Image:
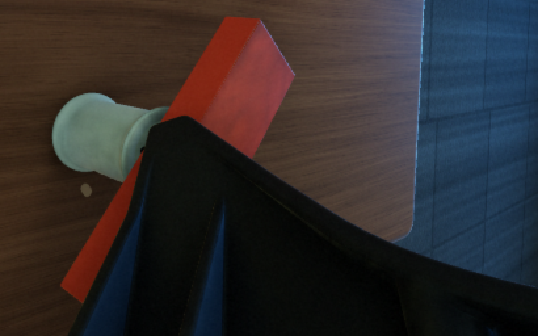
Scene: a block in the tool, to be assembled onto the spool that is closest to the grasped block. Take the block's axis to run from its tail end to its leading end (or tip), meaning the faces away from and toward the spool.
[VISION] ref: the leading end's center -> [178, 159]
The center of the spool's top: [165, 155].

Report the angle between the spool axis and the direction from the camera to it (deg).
38
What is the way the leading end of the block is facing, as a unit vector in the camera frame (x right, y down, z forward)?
[-0.74, -0.13, 0.67]
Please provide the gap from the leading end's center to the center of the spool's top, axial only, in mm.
7.0
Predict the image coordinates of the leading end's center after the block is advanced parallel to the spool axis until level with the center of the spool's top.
[164, 155]
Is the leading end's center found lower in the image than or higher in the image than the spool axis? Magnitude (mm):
0.1 mm lower
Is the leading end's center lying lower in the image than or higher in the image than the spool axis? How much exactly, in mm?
0.1 mm lower
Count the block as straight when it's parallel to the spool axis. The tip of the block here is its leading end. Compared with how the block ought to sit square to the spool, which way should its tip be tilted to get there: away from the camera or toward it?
Away from the camera
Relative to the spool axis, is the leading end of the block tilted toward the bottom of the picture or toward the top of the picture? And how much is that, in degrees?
2° up
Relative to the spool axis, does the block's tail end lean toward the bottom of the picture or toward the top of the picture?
down
